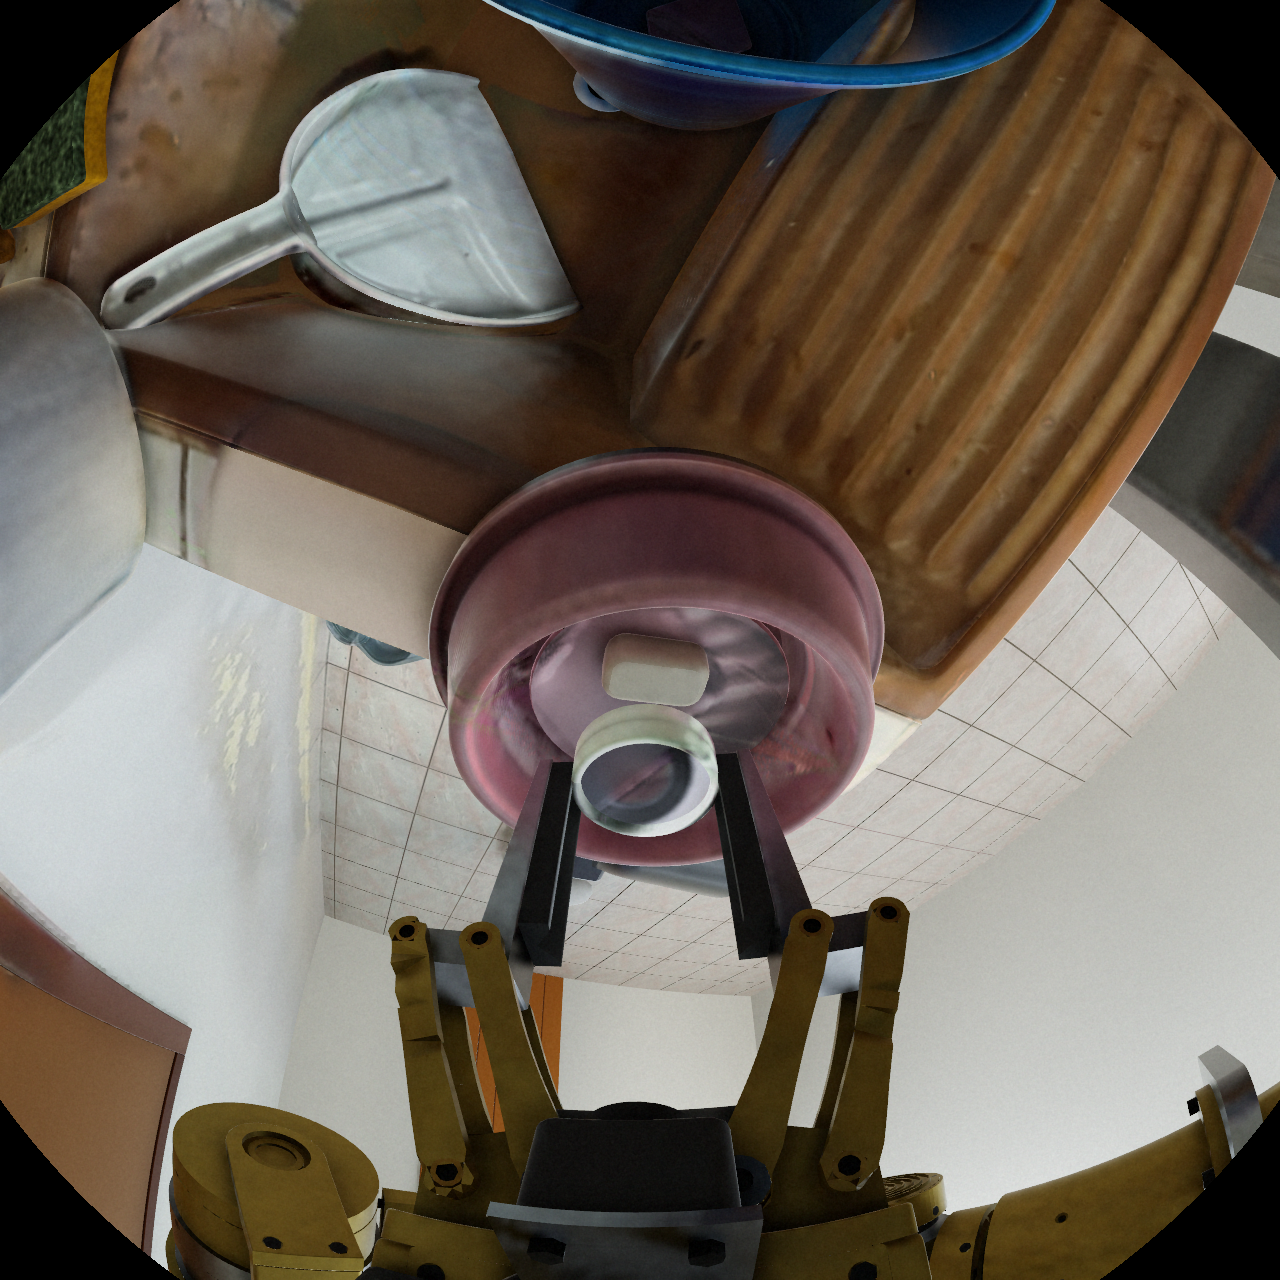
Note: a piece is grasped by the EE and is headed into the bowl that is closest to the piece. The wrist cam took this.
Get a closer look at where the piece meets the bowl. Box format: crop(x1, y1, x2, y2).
crop(200, 330, 930, 1060)
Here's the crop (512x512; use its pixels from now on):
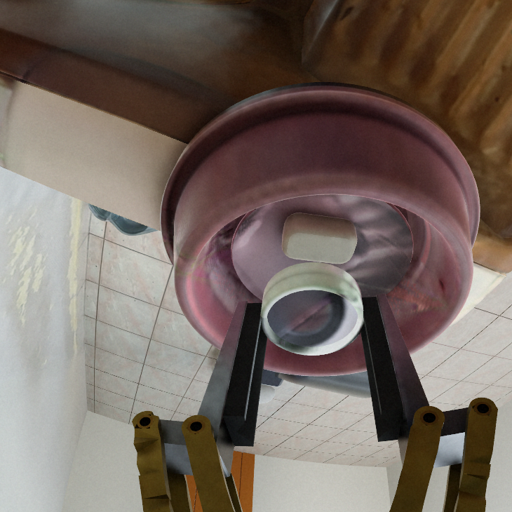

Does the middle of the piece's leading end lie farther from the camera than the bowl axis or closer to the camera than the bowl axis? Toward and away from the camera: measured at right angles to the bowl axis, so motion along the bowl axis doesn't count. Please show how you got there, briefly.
Leading end at (312, 299), bowl at (326, 307)
Gap along the axis ≈ 9.8 mm
Pushed straight in, it lands at (311, 285)
Its miss has a component of 23.3 px closer to the camera
Scale that way ≈ 1.22 px/mm
Offset = 23.3 / 1.22 = 19.1 mm
Answer: Closer

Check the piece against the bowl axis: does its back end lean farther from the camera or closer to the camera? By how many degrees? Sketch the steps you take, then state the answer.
If it were straight, the piece would be seen about 50° from end-on
It's seen about 43° from end-on
Its back end leans 50 - 43 = 7° closer to the camera, so its leading end points farther from the camera
Answer: Closer, 7 degrees

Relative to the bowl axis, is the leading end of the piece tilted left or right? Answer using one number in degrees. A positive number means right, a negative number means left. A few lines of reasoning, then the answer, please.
Leading end at (312, 299)
10 mm back along its center line: (312, 314)
If it were straight, that would be at (312, 315)
The difference has a component of 0.2 px left
At about 2.12 px/mm, that's 0.2 / 2.12 = 0.1 mm
Its back end leans asin(0.1 / 10) = 1° that way, so its leading end points right
Answer: 1
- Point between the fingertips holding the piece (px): (312, 314)
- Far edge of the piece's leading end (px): (314, 332)
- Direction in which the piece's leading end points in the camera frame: [0.00, -0.51, 0.86]
